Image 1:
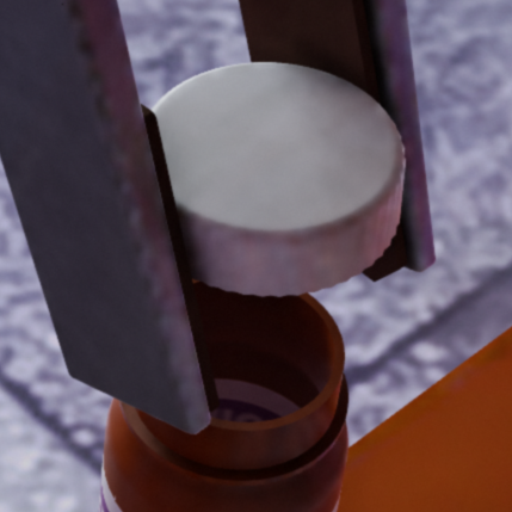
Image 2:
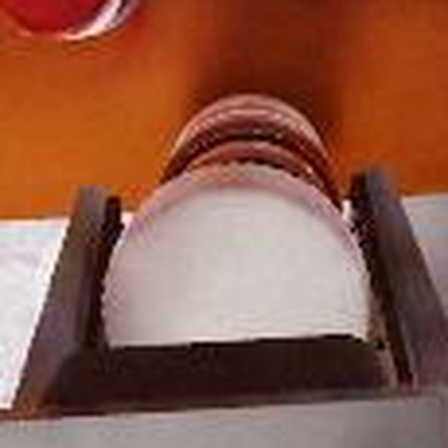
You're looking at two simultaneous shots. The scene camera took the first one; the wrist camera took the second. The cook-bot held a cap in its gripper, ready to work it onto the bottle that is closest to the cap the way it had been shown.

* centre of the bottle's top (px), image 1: x=239, y=347
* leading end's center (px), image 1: x=267, y=202
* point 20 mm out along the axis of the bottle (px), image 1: x=252, y=254
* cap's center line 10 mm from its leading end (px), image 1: x=270, y=149
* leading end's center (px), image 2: x=237, y=286
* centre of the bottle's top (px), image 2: x=248, y=237
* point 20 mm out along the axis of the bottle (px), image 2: x=248, y=268
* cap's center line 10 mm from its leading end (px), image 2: x=236, y=313
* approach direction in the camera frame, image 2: [0.03, -0.25, 0.97]
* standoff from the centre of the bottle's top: 29 mm
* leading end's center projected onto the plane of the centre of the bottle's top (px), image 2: x=238, y=238
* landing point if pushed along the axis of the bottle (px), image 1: x=247, y=342
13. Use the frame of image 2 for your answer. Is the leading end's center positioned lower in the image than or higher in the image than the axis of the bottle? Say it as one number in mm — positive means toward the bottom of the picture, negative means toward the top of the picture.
0
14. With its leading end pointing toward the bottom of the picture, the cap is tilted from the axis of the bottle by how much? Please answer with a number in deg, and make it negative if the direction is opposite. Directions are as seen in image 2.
-5
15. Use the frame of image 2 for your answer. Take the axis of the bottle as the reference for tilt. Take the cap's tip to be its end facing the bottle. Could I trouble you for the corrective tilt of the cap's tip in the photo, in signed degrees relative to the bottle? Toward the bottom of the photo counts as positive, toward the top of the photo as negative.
+5°
